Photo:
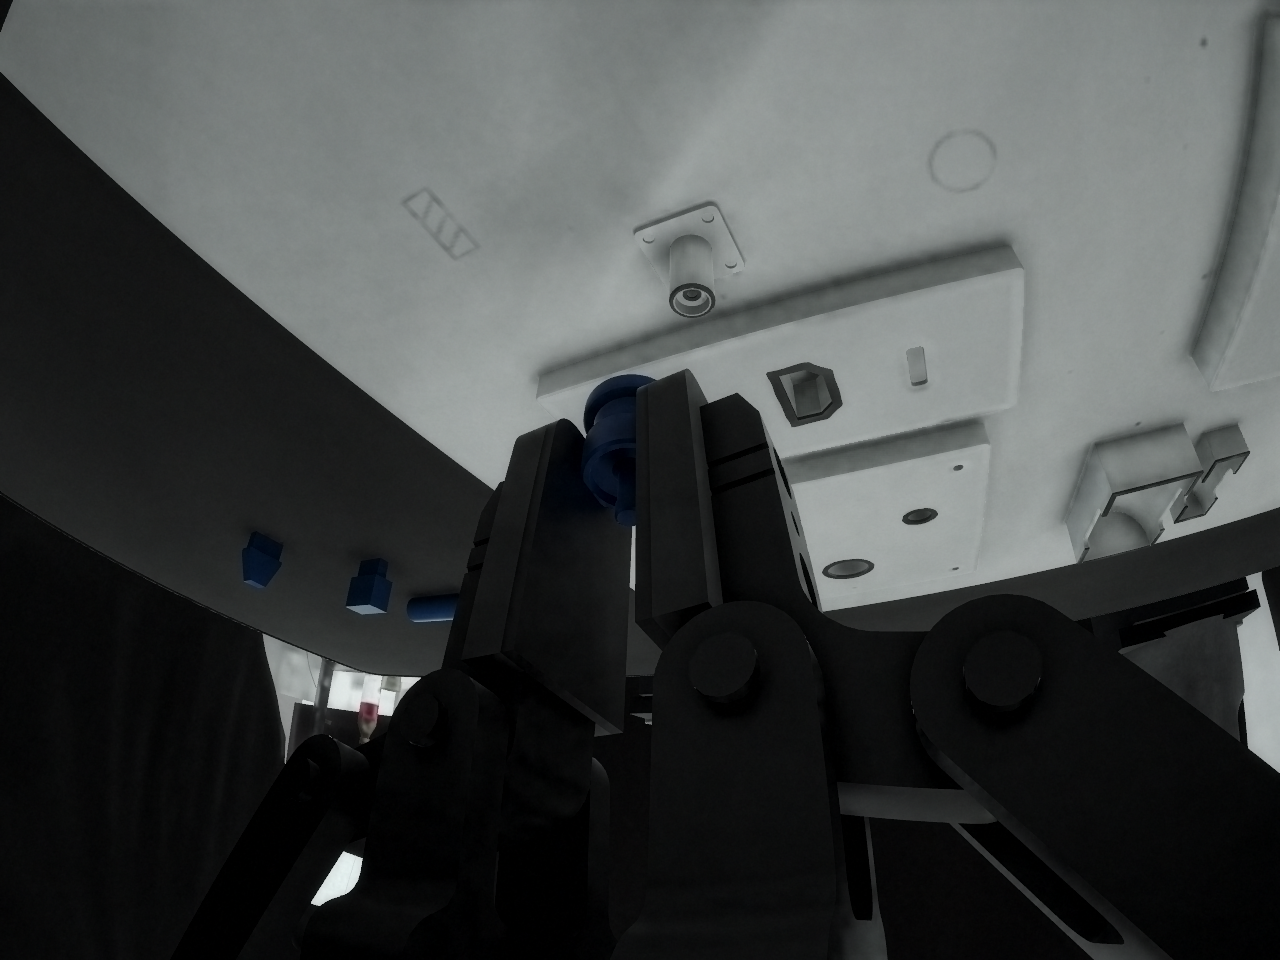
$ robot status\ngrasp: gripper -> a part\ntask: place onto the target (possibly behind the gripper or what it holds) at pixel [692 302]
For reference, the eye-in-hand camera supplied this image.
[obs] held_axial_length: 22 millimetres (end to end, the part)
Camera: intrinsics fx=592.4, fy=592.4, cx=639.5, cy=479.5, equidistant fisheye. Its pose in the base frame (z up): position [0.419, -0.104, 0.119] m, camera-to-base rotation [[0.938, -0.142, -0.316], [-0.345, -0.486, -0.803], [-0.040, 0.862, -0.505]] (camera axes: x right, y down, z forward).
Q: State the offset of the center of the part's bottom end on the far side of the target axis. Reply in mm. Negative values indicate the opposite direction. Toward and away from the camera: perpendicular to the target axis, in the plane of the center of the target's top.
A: -1
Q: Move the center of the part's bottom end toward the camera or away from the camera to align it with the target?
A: Away
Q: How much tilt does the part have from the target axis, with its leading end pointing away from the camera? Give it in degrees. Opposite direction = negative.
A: 17.0
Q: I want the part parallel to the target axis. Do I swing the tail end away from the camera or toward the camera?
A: Away
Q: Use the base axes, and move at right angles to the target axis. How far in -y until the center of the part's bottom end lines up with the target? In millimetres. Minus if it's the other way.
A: 4
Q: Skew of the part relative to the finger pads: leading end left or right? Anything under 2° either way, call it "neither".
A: neither
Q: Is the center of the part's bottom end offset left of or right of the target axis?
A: Left
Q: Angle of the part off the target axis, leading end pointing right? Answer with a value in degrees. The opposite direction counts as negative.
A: -1.4
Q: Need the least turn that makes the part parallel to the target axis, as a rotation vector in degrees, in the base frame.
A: [16, -7, 0]
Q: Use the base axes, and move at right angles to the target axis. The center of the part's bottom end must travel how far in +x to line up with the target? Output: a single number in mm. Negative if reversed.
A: 9
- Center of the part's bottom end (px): [632, 412]
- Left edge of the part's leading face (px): [585, 412]
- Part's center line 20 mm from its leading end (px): [627, 505]
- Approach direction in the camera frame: [0.04, -0.86, 0.51]
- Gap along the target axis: 26 mm
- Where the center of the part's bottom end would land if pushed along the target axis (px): [639, 298]
